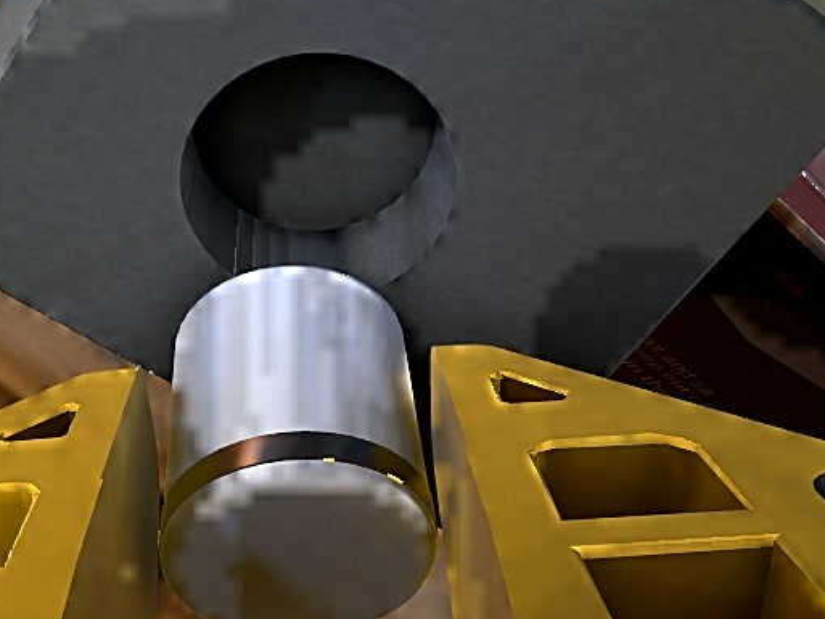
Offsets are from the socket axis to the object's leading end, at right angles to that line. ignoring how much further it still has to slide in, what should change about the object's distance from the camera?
make it closer
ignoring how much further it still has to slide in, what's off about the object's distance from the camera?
it's too far
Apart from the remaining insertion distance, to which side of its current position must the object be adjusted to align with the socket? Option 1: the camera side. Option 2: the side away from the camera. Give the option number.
1
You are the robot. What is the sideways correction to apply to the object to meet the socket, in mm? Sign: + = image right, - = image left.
+3 mm
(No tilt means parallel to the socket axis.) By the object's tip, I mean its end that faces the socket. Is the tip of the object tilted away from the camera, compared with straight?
No
